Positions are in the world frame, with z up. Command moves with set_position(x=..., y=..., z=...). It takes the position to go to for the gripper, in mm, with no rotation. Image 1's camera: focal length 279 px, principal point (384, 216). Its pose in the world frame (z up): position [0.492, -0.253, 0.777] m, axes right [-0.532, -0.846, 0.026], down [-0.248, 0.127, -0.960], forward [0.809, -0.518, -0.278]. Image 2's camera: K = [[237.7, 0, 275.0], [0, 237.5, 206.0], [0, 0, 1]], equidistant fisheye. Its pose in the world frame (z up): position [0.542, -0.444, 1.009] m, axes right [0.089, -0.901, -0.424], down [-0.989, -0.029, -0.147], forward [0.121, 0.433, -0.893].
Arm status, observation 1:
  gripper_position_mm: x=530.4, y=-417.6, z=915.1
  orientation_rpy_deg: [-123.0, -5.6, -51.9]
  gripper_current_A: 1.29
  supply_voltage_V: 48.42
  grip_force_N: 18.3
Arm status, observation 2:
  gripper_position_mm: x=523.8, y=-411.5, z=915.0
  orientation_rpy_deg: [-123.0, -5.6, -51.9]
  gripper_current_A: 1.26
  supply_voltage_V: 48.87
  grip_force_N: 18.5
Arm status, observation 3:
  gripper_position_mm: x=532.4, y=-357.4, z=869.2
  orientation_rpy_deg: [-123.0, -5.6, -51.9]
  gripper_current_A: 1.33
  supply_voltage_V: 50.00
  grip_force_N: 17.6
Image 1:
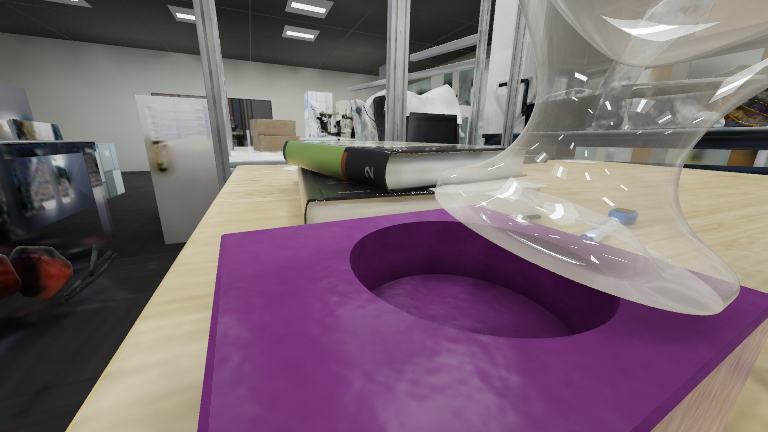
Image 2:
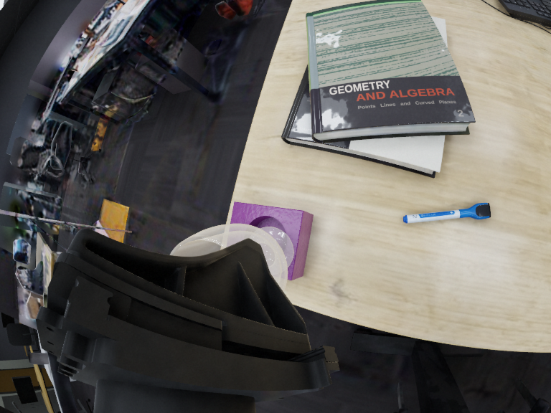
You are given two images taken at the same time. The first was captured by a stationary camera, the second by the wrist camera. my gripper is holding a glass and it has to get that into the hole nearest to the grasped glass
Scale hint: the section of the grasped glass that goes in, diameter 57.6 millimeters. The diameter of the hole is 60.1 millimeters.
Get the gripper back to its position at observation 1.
set_position(x=530.4, y=-417.6, z=915.1)

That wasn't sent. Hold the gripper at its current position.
set_position(x=532.4, y=-357.4, z=869.2)
